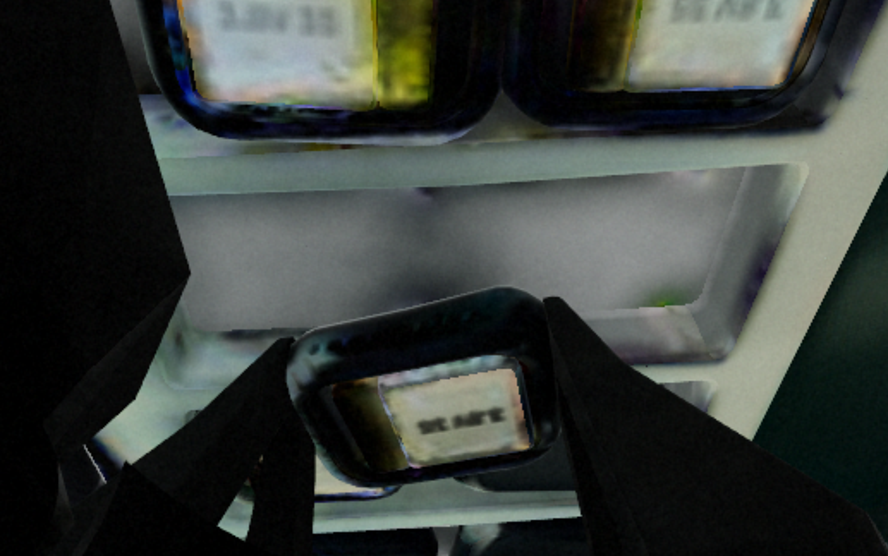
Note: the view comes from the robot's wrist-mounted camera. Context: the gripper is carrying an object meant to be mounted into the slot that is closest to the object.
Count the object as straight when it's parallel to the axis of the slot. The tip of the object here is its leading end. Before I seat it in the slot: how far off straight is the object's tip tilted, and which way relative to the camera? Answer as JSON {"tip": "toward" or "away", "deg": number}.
{"tip": "away", "deg": 2}
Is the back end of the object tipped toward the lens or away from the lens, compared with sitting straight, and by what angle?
Toward the lens, 2°
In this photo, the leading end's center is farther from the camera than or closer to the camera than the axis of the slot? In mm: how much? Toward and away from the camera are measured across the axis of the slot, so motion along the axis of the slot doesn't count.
farther, 14.7 mm
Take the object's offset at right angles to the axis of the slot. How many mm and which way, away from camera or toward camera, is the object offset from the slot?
14.7 mm away from the camera.
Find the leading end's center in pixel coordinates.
(425, 368)
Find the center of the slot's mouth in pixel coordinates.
(452, 291)
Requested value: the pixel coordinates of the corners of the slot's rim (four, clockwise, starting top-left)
(84, 199), (807, 163), (730, 360), (173, 391)
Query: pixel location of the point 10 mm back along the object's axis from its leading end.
(427, 408)
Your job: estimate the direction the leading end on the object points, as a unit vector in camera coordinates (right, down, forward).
[-0.05, -0.71, 0.71]
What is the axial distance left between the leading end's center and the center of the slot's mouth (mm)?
5.9 mm
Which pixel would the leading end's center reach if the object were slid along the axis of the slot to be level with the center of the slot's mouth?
(424, 346)
